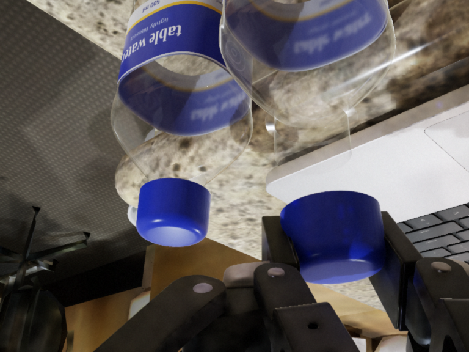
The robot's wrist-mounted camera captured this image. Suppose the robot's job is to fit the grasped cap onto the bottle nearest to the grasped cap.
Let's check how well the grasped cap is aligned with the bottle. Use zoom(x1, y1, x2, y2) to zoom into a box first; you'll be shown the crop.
zoom(150, 60, 400, 310)
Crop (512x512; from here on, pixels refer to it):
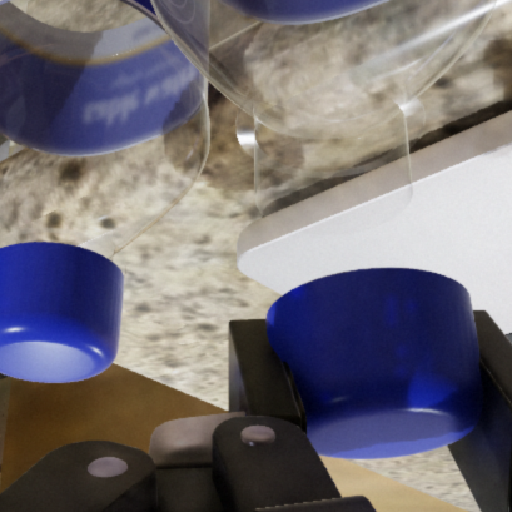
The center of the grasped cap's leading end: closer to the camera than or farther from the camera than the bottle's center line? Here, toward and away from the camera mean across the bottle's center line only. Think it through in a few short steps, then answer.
Leading end at [366, 311], bottle at [333, 197]
Gap along the axis ≈ 19.7 mm
Pushed straight on, it lands at [359, 201]
Its miss has a component of 5.9 px farther from the camera
Scale that way ≈ 3.12 px/mm
Offset = 5.9 / 3.12 = 1.9 mm
Answer: farther
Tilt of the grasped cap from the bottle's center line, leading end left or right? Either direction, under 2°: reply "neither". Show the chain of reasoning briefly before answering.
Leading end at [366, 311]
20 mm back along its center line: [382, 436]
If it were straight, that would be at [375, 436]
The difference has a component of 7.7 px right
At about 6.99 px/mm, that's 7.7 / 6.99 = 1.1 mm
Its tail end leans asin(1.1 / 20) = 3° that way, so its leading end points left
Answer: left
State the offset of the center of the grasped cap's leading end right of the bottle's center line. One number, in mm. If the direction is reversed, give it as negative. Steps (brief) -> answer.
Leading end at [366, 311], bottle at [333, 197]
Gap along the axis ≈ 19.7 mm
Pushed straight on, it lands at [359, 201]
Its miss has a component of 25.9 px right
Scale that way ≈ 6.21 px/mm
Offset = 25.9 / 6.21 = 4.2 mm
Answer: 4.2
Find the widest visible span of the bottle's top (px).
156
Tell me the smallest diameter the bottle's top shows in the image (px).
79
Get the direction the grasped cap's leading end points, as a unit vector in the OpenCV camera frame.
[-0.03, -0.88, 0.47]
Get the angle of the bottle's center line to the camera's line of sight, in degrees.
59
